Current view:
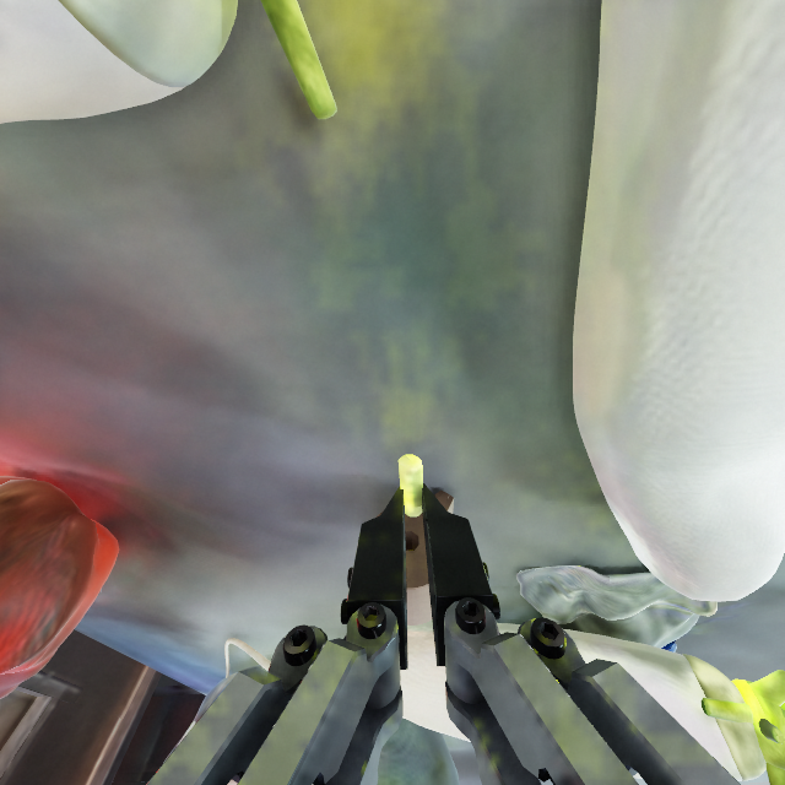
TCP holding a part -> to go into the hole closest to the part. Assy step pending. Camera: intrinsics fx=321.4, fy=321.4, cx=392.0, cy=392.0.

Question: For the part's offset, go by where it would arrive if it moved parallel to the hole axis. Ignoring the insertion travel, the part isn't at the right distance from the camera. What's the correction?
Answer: Move it farther from the camera.
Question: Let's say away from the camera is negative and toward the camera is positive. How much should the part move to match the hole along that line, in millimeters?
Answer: -2.4 mm
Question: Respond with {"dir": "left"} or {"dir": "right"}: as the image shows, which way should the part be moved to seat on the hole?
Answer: {"dir": "left"}
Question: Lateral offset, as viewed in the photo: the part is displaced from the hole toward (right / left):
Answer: Right
